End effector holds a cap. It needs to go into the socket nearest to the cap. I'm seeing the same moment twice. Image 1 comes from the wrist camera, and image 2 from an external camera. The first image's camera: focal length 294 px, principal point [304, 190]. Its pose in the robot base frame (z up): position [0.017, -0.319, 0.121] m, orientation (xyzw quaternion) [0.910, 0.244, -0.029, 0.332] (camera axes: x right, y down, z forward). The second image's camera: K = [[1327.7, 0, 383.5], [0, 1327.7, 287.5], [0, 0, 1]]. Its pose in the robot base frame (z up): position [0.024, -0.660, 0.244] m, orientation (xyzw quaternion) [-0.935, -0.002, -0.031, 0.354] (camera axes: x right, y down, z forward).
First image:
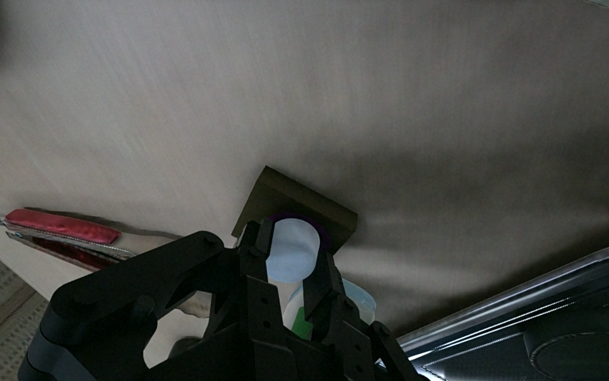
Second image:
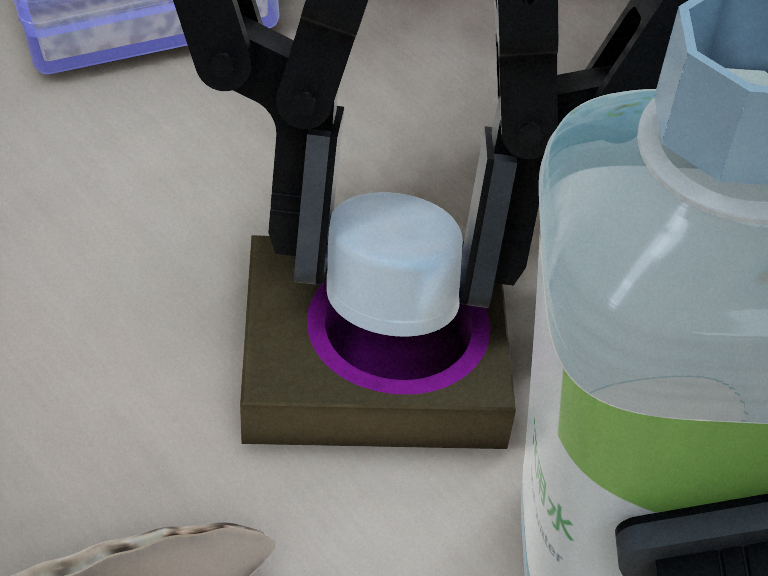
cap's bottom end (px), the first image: [292, 240]
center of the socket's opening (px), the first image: [294, 239]
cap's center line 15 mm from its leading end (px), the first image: [290, 257]
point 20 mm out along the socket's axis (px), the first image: [286, 264]
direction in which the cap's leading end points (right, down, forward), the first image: [0.06, -0.46, 0.89]
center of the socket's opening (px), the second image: [398, 322]
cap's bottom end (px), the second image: [392, 295]
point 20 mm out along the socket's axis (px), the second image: [404, 266]
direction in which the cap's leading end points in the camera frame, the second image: [-0.12, 0.81, 0.58]
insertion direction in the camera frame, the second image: [-0.06, 0.66, 0.75]
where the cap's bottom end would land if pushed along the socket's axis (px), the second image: [391, 310]
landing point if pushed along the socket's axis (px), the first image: [295, 234]
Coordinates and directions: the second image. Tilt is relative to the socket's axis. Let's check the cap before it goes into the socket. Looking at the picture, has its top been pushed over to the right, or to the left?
Right
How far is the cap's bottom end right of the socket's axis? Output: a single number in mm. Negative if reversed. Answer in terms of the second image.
-2
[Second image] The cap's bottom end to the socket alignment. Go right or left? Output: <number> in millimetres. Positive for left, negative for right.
-2
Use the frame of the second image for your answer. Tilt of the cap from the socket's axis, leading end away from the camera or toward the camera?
toward
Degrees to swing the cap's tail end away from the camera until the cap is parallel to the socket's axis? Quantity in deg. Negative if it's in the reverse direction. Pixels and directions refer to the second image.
-13.1
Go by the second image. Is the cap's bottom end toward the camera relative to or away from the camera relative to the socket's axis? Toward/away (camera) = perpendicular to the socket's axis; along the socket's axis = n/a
away
